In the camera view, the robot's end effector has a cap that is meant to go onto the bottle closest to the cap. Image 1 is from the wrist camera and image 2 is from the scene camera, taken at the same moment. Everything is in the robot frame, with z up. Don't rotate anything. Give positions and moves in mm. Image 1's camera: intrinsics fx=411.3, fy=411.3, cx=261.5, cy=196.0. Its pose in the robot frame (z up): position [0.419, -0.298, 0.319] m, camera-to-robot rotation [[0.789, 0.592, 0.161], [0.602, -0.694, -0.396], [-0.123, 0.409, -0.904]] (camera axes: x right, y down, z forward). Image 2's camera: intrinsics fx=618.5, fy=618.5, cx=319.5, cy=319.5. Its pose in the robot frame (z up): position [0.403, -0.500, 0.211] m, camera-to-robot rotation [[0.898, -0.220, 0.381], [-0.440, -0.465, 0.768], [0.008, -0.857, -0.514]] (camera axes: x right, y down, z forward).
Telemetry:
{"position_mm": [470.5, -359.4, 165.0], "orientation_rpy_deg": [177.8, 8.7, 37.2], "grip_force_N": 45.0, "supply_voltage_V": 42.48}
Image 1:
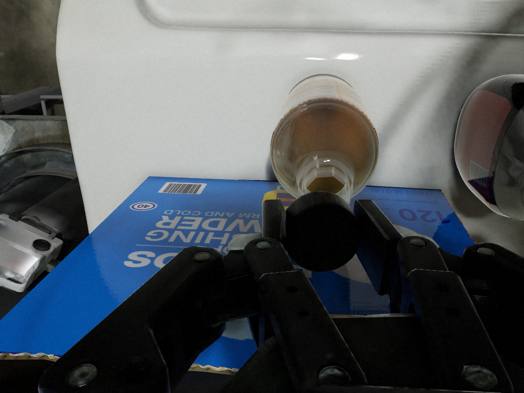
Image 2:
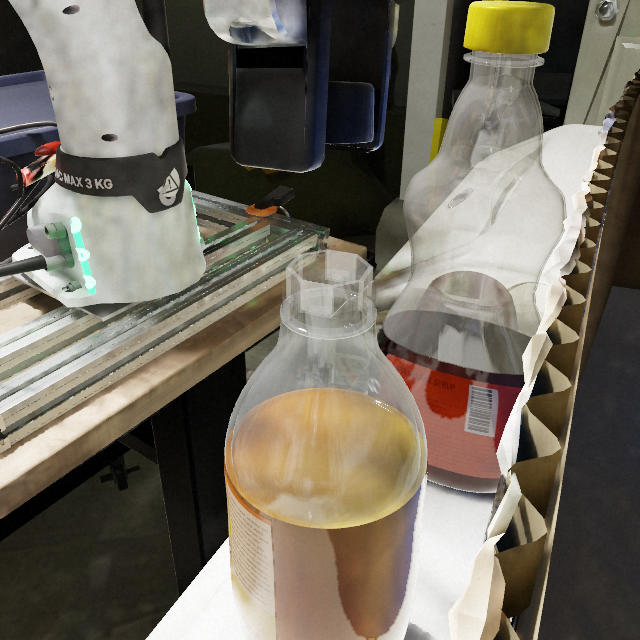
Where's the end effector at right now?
[470.5, -359.4, 165.0]
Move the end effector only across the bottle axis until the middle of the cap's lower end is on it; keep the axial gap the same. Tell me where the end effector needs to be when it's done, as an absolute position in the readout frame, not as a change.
[475.9, -359.5, 165.0]
